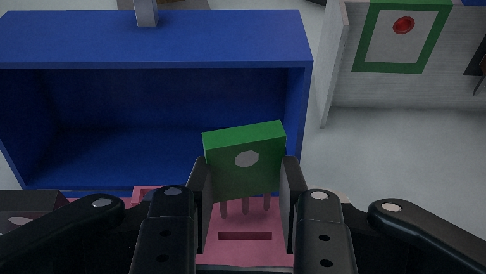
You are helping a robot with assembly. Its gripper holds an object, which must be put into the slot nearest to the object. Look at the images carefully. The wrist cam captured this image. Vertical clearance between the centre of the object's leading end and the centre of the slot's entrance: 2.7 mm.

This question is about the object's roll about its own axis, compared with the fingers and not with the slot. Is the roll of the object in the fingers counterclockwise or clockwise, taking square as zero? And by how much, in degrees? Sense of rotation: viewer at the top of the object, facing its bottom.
counterclockwise, 14°
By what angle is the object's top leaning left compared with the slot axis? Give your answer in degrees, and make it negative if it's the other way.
1
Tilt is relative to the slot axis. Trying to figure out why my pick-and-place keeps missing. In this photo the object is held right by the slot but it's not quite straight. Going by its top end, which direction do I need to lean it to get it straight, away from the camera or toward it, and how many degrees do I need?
Toward the camera, 3°
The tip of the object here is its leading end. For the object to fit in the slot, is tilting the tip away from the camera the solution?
Yes
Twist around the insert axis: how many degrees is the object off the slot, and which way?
12°, counterclockwise
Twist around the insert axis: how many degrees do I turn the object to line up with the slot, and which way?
12°, clockwise
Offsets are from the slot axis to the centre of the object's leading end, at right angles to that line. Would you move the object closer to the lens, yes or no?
Yes
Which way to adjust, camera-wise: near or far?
Near.
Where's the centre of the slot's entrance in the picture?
(245, 235)
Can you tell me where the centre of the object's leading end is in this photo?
(245, 214)
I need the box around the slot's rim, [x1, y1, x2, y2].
[217, 231, 272, 240]
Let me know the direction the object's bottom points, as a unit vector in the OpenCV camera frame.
[0.01, 0.69, 0.73]
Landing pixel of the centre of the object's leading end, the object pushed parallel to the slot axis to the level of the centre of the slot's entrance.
(245, 216)
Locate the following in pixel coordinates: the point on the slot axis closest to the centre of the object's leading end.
(245, 233)
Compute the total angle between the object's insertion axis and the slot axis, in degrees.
4°
